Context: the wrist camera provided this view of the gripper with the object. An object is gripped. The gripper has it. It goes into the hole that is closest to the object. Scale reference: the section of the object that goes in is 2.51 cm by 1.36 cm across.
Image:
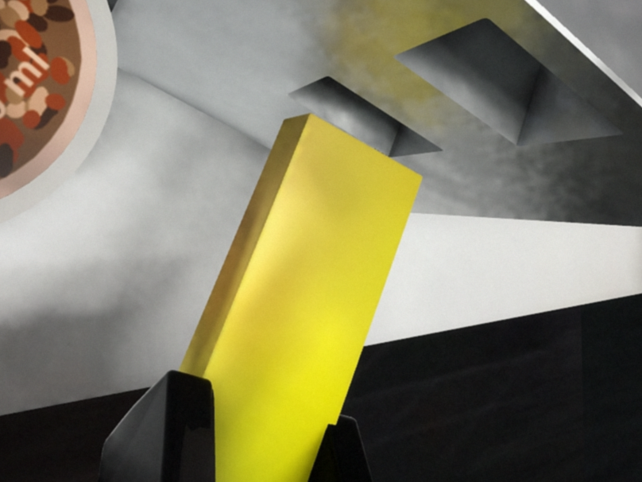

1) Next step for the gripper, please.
Roll the object 3.6° clockwise, as seen from its tail end. Then push it straight in.
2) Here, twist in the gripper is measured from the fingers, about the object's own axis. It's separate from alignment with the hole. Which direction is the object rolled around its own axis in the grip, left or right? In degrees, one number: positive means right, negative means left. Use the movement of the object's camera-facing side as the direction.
-5.3
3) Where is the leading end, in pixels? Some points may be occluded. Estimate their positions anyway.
[353, 144]
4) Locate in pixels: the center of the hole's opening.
[363, 122]
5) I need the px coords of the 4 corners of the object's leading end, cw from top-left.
[280, 116], [312, 106], [428, 172], [385, 174]
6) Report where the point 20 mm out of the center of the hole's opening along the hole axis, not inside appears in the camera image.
[325, 224]
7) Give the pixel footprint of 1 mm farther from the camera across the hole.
2.0
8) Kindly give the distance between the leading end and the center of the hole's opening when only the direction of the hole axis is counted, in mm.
4.6 mm
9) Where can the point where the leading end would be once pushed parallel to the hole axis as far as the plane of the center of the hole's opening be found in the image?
[361, 121]
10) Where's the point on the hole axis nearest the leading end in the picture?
[354, 144]
